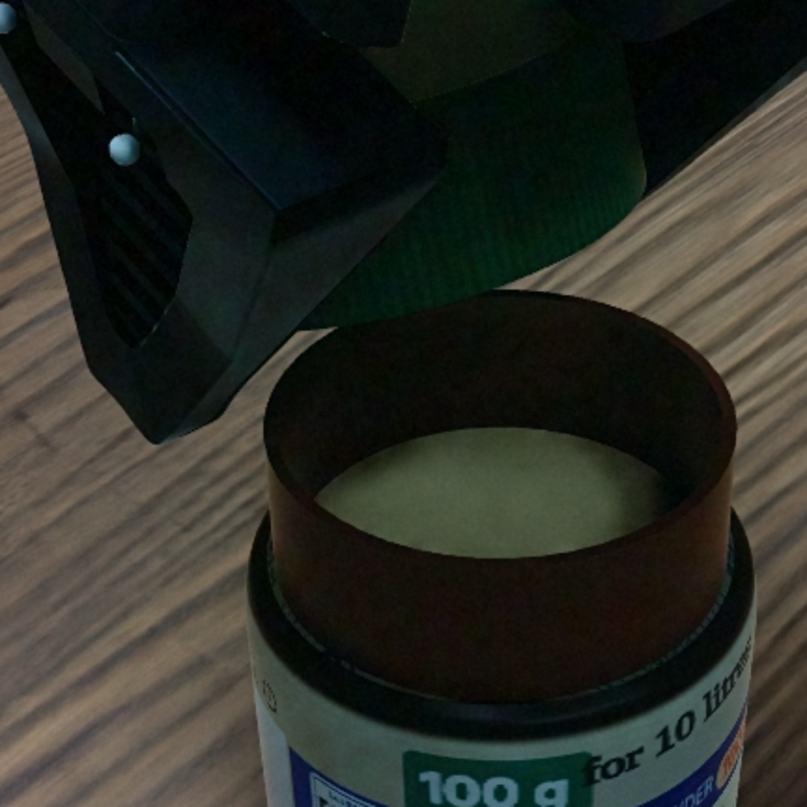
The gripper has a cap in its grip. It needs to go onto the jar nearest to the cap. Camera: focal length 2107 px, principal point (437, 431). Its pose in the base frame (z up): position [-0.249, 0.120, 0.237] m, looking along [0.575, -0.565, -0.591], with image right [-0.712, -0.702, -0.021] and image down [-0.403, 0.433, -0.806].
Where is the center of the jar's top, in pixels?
(499, 416)
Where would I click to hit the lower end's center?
(380, 223)
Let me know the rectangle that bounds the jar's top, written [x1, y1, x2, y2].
[265, 288, 735, 565]
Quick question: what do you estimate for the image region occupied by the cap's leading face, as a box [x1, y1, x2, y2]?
[120, 131, 646, 334]
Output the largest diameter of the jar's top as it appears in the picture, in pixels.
469 px
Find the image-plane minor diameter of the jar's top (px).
277 px
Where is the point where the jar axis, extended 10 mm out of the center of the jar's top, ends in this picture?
(499, 349)
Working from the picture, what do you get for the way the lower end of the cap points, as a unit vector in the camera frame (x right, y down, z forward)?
[0.20, 0.89, 0.41]
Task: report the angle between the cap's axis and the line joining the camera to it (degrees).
71.8 degrees
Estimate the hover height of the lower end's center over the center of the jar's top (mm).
18.1 mm
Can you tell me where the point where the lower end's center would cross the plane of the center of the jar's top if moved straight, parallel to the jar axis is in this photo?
(385, 342)
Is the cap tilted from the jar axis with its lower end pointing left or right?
Right
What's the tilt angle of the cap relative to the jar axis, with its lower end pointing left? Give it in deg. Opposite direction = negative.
-10.0
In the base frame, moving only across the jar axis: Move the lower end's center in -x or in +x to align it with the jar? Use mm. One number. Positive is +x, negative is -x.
-22.3
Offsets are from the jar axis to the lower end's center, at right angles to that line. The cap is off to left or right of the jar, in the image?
Left
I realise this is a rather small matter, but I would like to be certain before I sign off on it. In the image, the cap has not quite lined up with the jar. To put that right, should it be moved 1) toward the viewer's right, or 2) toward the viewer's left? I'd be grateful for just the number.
1
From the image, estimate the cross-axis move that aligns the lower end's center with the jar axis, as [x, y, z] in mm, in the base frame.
[-22.3, 1.9, 0.0]
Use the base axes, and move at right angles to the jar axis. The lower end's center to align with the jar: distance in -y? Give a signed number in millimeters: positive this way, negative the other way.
-1.9
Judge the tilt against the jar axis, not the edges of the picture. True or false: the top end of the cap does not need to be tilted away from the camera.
True
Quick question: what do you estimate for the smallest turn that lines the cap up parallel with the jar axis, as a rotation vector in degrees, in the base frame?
[-1, -15, 0]
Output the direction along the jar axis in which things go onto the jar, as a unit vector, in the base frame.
[0.00, 0.00, -1.00]
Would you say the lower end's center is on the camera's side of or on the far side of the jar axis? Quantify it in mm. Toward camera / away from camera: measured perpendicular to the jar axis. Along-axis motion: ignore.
Far side, 17.2 mm
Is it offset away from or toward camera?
Away
